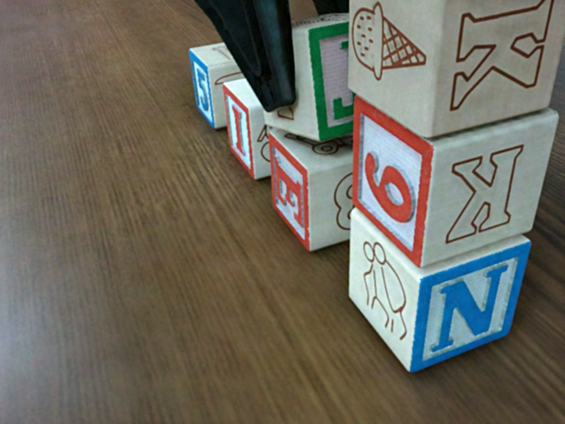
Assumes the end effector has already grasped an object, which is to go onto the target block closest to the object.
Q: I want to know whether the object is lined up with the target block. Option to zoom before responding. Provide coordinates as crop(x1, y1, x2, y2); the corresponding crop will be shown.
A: crop(250, 0, 470, 220)
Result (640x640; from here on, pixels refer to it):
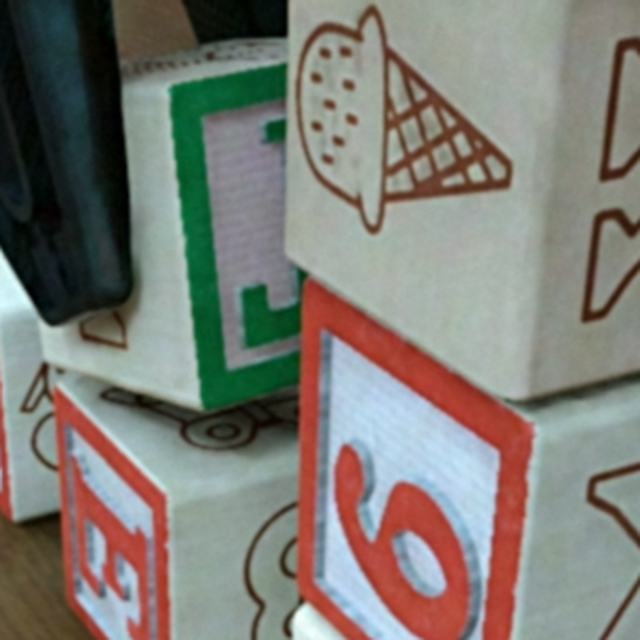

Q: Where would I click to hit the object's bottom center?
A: (235,357)

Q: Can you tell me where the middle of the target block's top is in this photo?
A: (232,400)

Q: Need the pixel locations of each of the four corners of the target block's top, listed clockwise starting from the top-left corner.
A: (48,378), (289,322), (432,424), (164,494)

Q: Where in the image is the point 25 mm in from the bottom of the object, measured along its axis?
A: (211,108)

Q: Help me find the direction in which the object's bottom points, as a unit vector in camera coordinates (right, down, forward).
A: [0.13, 0.91, 0.39]

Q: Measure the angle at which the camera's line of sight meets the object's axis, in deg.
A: 76 deg

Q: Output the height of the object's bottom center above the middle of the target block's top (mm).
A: 5 mm

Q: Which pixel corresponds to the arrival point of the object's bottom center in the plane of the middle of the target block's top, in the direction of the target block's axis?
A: (235,403)

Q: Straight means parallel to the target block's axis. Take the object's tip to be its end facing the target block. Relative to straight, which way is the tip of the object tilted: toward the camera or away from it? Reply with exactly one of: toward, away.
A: toward

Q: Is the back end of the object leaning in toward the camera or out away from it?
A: away

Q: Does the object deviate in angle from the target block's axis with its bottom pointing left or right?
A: Right

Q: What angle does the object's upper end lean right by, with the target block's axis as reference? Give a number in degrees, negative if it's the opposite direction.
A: -5

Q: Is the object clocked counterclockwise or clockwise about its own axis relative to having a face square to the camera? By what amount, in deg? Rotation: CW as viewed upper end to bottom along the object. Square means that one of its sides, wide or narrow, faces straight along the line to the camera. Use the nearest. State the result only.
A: Counterclockwise, 35 deg

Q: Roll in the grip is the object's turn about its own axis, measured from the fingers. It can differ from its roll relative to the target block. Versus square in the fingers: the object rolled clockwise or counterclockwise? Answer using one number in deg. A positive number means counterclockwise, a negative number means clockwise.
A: 6

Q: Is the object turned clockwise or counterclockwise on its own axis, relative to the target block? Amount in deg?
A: Counterclockwise, 9 deg

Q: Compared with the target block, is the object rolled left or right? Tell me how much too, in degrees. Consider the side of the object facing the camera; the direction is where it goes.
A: Right, 9 deg

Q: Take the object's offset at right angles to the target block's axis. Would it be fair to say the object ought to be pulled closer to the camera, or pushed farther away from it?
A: pushed

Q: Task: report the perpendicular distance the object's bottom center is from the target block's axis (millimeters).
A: 1 mm

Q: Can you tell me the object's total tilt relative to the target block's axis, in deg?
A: 11 deg
